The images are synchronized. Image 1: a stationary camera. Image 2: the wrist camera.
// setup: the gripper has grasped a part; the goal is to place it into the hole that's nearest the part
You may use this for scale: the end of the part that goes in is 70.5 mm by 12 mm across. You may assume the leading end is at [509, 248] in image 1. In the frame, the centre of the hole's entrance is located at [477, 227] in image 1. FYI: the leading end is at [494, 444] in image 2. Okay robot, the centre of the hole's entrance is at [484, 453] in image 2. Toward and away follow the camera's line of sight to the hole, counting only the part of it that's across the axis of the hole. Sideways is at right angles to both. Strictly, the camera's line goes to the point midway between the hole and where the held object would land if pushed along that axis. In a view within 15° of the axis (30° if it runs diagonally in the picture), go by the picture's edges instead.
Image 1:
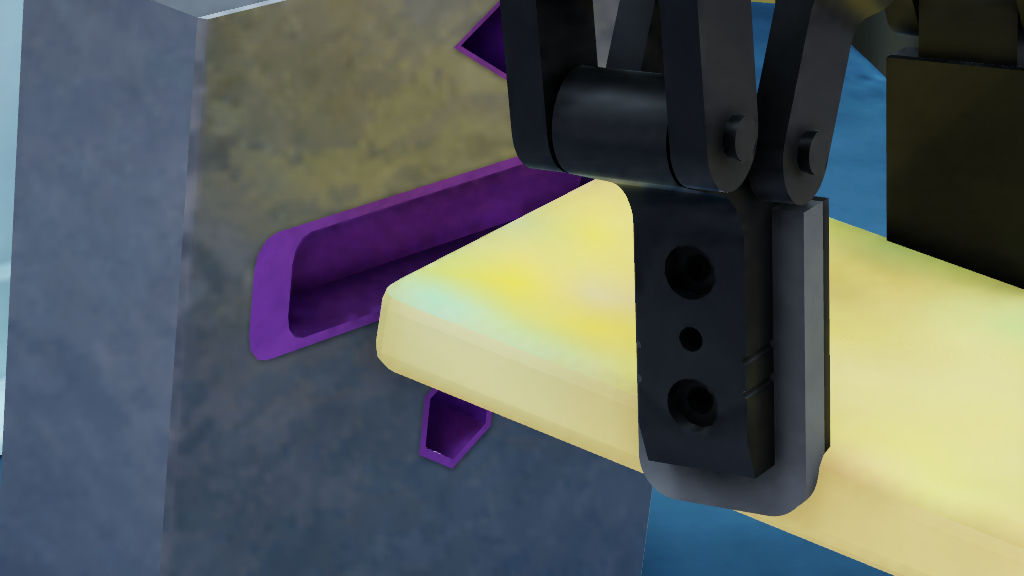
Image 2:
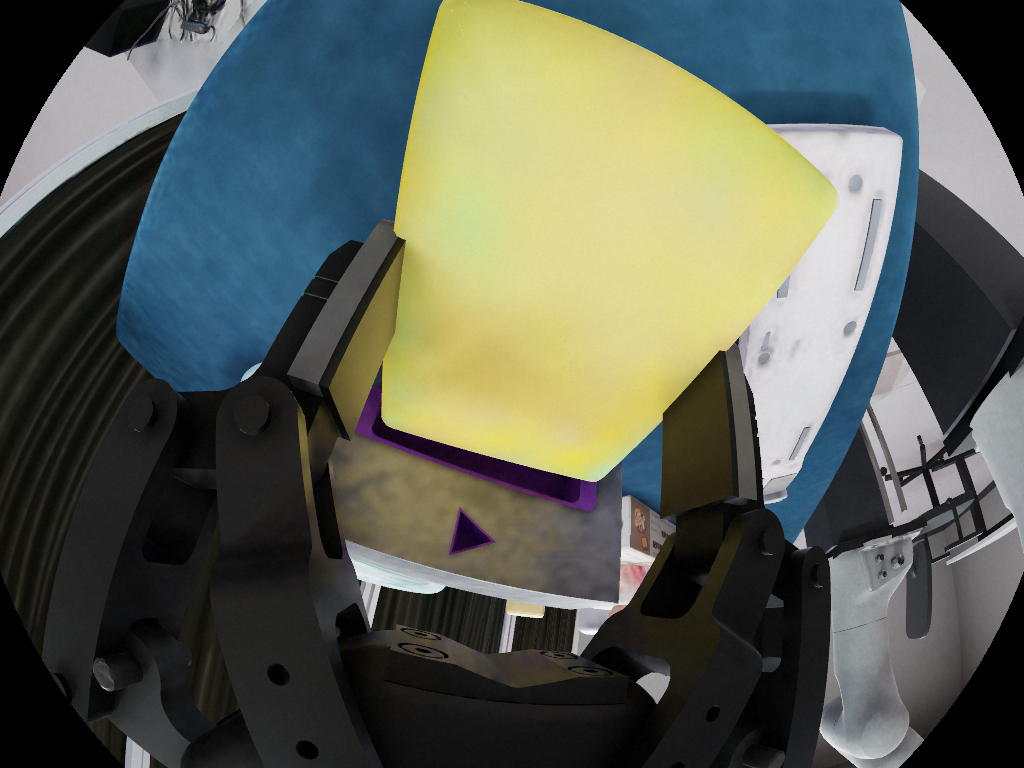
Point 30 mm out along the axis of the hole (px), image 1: [652, 298]
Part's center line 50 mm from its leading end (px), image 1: [841, 374]
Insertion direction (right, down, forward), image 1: [-0.76, -0.31, 0.57]
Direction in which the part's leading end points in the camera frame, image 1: [-0.84, -0.33, 0.42]
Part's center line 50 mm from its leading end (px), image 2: [555, 324]
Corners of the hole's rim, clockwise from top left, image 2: [383, 393], [581, 467], [579, 505], [367, 432]
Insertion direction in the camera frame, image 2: [-0.43, 0.53, 0.73]
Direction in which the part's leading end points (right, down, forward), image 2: [-0.29, 0.62, 0.73]
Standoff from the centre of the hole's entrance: 6.3 mm
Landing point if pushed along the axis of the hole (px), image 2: [486, 452]
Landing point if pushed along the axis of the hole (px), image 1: [473, 234]

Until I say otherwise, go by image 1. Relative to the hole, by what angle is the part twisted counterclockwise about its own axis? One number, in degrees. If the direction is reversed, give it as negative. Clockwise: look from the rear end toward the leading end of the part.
-0.4

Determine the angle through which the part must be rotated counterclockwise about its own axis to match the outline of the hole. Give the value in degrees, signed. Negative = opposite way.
0.4

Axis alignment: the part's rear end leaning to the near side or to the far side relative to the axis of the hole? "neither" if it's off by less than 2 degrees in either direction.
Far side

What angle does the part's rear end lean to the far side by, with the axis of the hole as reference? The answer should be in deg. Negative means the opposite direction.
9.4

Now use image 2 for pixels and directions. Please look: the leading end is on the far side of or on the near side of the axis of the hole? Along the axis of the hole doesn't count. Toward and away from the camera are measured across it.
Far side

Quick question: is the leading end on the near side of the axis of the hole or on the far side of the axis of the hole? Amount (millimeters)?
Far side, 0.9 mm

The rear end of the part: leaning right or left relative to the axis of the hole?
Left
